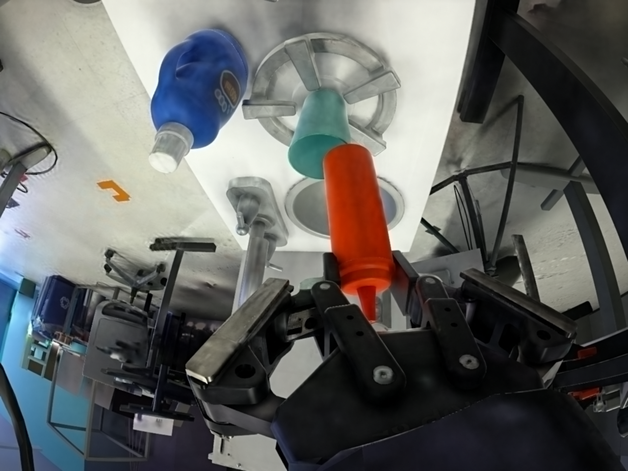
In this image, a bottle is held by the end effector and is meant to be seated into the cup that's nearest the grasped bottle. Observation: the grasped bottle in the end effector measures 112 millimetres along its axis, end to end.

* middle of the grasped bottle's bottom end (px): (347, 160)
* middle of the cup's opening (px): (320, 158)
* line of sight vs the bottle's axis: 47°
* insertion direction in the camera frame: [0.07, -0.87, 0.50]
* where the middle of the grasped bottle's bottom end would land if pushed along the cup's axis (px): (347, 153)
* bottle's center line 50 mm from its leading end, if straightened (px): (346, 220)

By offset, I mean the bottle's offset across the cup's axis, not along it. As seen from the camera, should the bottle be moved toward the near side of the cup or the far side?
far

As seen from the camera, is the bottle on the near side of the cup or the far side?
near

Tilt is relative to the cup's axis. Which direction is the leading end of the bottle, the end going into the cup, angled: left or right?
left

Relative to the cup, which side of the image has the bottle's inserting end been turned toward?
Left
